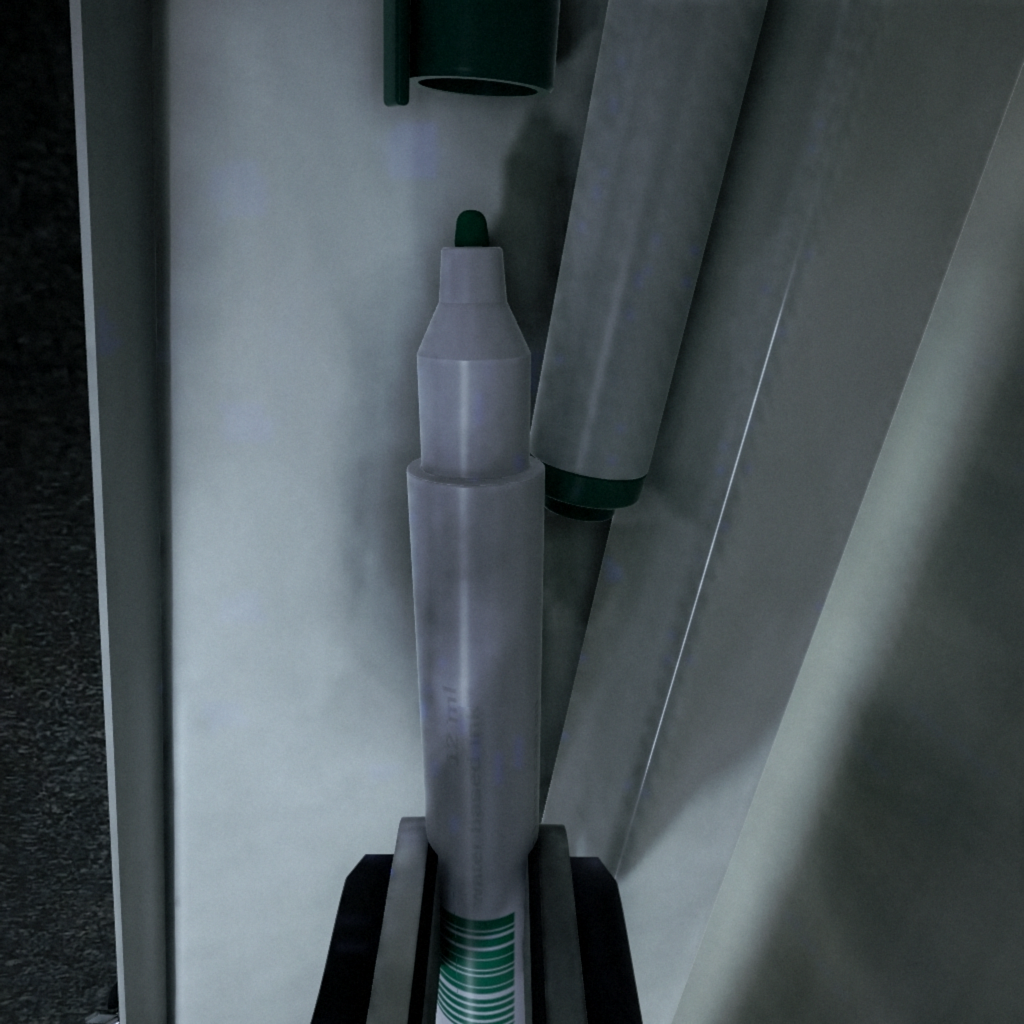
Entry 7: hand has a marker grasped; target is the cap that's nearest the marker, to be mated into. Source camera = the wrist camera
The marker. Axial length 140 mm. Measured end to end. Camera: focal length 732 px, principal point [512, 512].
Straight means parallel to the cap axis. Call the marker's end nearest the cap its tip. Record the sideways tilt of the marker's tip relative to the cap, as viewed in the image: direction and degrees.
Left, 3.7°
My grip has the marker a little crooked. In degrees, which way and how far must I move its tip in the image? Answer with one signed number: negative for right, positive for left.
-3.7°
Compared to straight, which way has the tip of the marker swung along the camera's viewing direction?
Away from the camera
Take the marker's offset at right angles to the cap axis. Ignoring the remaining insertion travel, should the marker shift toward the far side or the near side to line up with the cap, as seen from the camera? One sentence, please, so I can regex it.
It should shift toward the far side.
